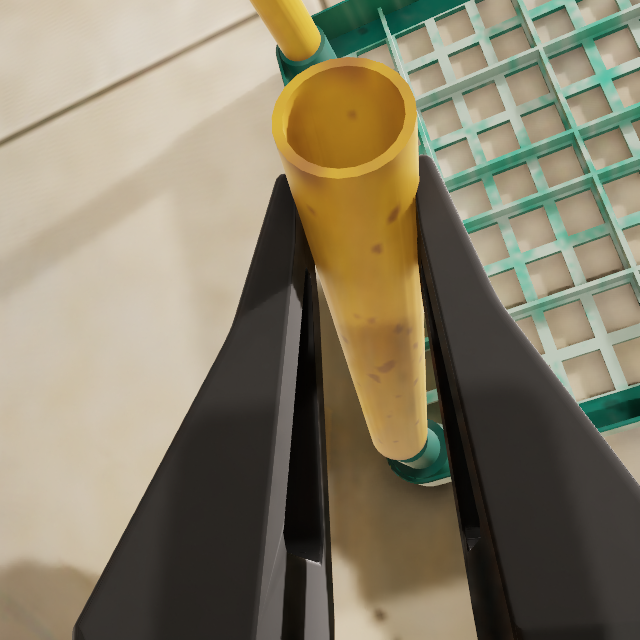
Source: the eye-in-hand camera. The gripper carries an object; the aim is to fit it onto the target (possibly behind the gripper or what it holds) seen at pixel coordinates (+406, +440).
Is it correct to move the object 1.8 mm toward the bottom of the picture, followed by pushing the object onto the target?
Not yet. Swing the object's back end 11 deg to the left and 6 deg toward the bottom of the picture, pivoting on its leading end. Then make that move, and push it straight on.
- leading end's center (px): (399, 432)
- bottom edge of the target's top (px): (407, 462)
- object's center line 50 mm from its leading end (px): (391, 390)
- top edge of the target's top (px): (405, 419)
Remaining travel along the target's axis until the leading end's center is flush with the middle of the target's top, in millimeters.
Hard to tell from nearly end-on: about 0 to 14 mm. A look from the side would settle it.
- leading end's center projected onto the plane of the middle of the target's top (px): (405, 435)
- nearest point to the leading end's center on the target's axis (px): (399, 437)
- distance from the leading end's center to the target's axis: 1.8 mm
